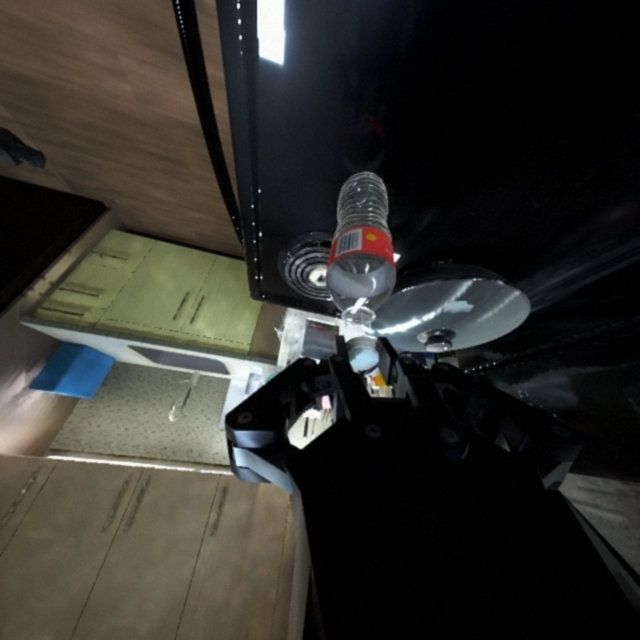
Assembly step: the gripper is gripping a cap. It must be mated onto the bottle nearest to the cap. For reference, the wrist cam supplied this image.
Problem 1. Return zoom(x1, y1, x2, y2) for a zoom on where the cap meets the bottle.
zoom(320, 290, 420, 390)
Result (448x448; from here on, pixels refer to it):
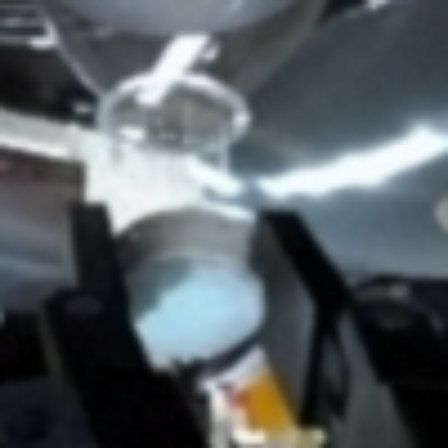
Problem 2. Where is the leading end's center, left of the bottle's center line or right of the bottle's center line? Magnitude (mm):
2.1 mm right
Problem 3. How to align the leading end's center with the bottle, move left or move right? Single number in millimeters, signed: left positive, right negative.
2.1
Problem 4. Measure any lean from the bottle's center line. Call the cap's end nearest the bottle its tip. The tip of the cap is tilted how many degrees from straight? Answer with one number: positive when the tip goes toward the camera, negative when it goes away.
-21°
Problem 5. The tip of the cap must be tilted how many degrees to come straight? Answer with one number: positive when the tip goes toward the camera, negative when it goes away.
+21°
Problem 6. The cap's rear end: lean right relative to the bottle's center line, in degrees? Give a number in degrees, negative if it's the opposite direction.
8
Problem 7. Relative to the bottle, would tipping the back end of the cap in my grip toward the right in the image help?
No
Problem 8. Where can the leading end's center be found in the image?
x=178, y=263
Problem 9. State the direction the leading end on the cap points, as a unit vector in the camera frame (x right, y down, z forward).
[0.02, -0.63, 0.78]
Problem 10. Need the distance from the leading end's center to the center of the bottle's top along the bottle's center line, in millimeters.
18.7
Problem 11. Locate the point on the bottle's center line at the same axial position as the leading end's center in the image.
x=167, y=258
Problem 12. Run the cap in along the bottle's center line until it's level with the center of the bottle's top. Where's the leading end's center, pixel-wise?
x=180, y=170
